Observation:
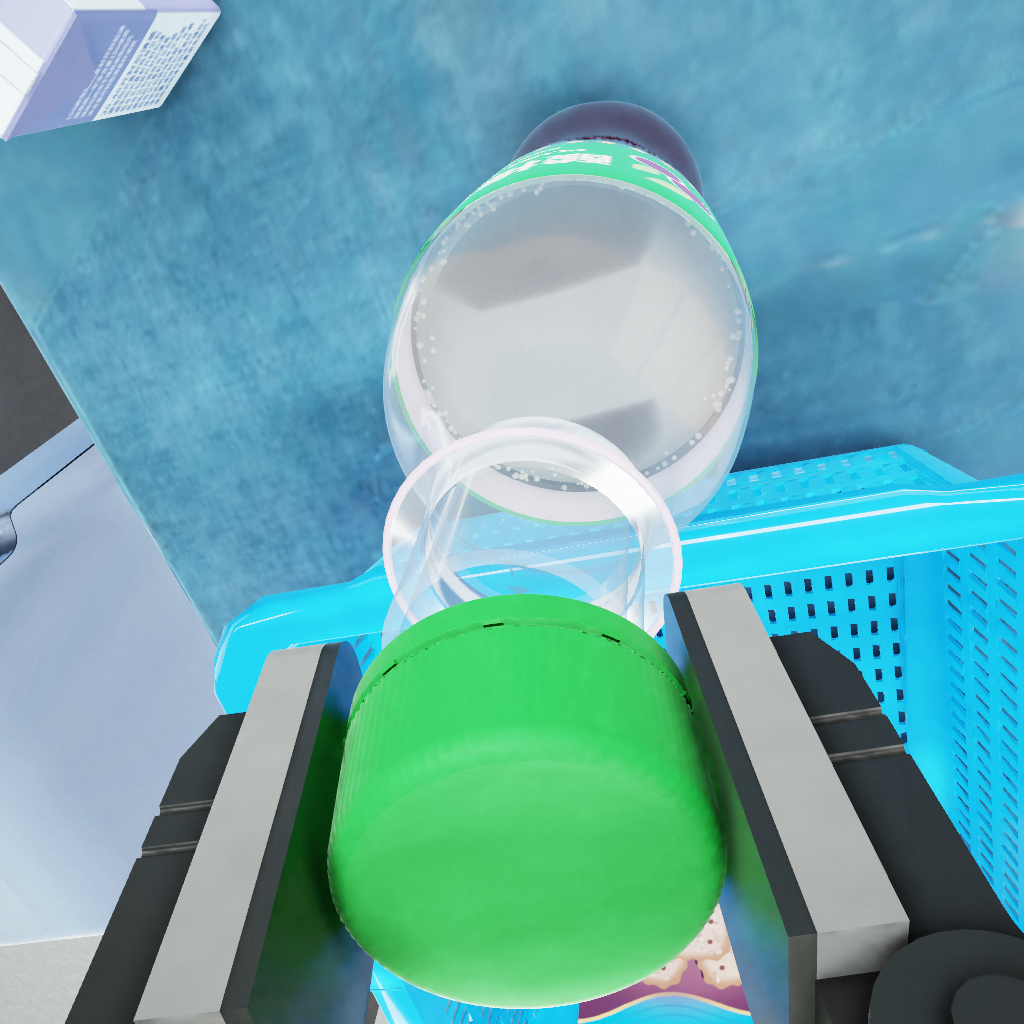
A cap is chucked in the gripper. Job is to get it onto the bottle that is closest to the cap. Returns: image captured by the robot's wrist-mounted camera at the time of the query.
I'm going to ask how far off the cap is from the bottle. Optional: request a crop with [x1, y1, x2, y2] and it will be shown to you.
[210, 430, 770, 990]
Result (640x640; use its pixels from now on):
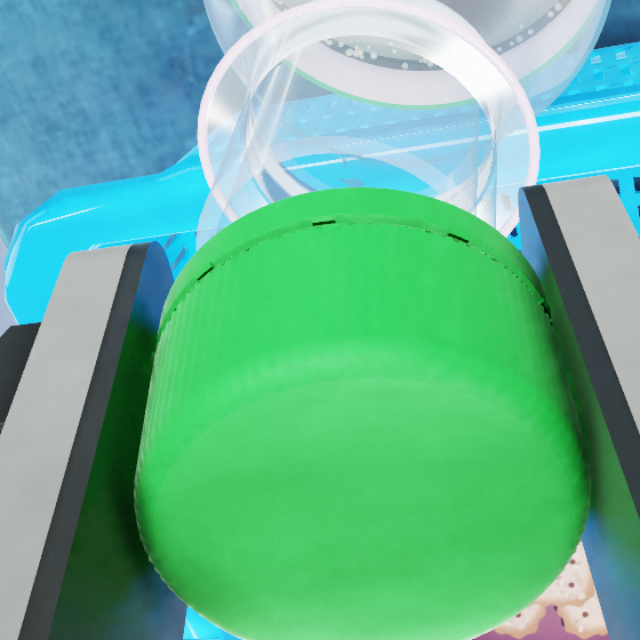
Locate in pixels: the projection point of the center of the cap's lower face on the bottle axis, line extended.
x=332, y=316
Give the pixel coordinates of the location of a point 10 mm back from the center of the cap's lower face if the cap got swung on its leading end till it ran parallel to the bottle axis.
x=339, y=448
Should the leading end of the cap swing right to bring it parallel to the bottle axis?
Yes
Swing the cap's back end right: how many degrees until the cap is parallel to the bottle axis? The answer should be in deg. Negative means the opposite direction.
-8
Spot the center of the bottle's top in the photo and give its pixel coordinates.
x=343, y=263
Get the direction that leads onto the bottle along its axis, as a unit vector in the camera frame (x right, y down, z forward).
[0.12, -0.49, 0.86]
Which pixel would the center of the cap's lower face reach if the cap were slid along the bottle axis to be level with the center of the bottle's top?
x=364, y=294
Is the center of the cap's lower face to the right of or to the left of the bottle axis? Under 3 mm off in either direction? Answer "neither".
neither
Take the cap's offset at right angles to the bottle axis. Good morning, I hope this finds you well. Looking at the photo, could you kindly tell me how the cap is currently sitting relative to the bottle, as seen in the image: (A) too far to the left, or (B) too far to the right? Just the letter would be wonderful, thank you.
B
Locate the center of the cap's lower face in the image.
x=356, y=348
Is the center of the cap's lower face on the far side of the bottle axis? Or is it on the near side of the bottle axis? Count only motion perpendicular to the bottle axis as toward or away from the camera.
Far side
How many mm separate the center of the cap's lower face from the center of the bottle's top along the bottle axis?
6.4 mm
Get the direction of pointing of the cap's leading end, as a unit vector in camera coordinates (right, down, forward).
[-0.02, -0.49, 0.87]
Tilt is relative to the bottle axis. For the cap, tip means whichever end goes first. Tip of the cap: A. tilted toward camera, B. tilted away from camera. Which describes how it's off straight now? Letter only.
B
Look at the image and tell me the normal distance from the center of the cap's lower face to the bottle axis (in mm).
3.5
